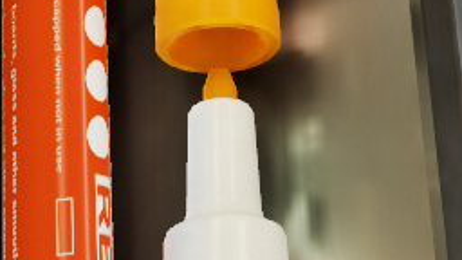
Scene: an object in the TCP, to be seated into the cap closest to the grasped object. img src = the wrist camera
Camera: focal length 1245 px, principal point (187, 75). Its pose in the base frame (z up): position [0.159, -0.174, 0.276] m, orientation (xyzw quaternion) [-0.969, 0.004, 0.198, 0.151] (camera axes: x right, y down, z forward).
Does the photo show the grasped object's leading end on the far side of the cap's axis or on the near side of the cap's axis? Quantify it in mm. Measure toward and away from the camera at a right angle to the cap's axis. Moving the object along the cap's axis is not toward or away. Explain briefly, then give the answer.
Leading end at (219, 70), cap at (218, 49)
Gap along the axis ≈ 1.8 mm
Pushed straight in, it lands at (218, 58)
Its miss has a component of 9.6 px to the far side
Scale that way ≈ 2.8 px/mm
Offset = 9.6 / 2.8 = 3.4 mm
Answer: Far side, 3.4 mm

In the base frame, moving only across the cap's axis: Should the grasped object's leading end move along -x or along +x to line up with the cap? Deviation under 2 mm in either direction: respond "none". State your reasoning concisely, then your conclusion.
Move right ≈ 0.0 mm, along [0.93, 0.09, -0.35]
Move to the far side ≈ -3.4 mm, along [-0.34, -0.10, -0.94]
x: 0.0 × 0.93 + -3.4 × -0.34 = 1.2 mm
Answer: none

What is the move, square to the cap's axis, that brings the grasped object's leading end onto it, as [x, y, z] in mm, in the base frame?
[1.2, 0.3, 3.2]

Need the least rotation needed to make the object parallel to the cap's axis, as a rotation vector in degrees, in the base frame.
[3, 0, -1]

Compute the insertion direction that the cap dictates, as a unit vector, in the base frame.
[-0.12, 0.99, -0.06]

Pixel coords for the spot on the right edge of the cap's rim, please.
(267, 46)

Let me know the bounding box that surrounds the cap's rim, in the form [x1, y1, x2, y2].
[170, 28, 266, 68]

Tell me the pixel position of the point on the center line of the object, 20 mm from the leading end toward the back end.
(224, 200)

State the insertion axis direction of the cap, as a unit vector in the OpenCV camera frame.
[-0.04, -0.92, 0.39]
